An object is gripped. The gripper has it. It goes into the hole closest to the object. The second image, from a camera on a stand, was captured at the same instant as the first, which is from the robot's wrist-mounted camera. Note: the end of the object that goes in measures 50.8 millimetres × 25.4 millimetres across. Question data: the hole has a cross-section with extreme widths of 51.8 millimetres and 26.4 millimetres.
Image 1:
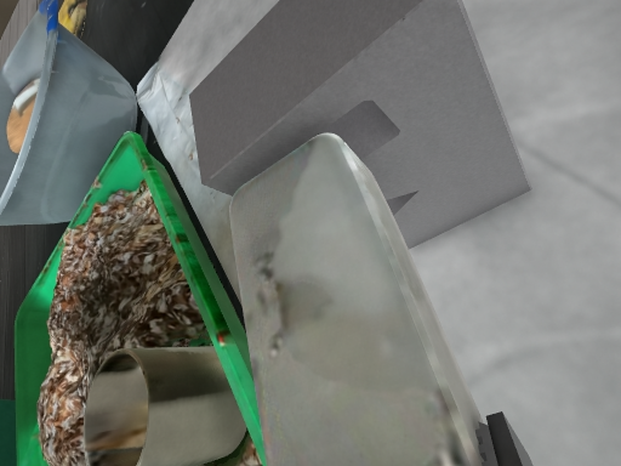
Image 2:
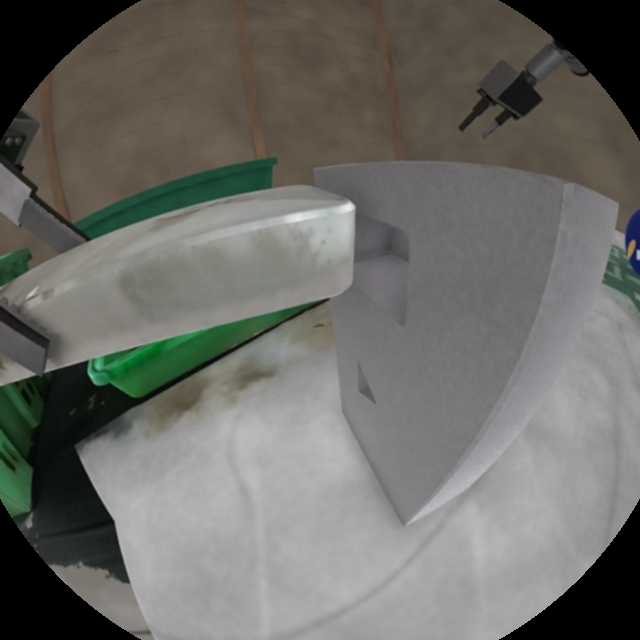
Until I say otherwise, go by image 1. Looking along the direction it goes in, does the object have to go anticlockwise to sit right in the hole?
Yes
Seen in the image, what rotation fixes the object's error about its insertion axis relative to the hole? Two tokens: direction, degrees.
anticlockwise 6
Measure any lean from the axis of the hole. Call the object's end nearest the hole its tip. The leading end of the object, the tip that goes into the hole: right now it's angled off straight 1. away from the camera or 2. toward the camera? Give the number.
1
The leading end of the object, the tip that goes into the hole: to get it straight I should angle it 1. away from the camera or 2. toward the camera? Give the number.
2
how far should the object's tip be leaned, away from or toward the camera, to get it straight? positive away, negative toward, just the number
-5°
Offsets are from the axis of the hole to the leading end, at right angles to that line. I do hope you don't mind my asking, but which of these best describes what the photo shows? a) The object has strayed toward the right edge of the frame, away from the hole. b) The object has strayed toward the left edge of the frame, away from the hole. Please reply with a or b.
b
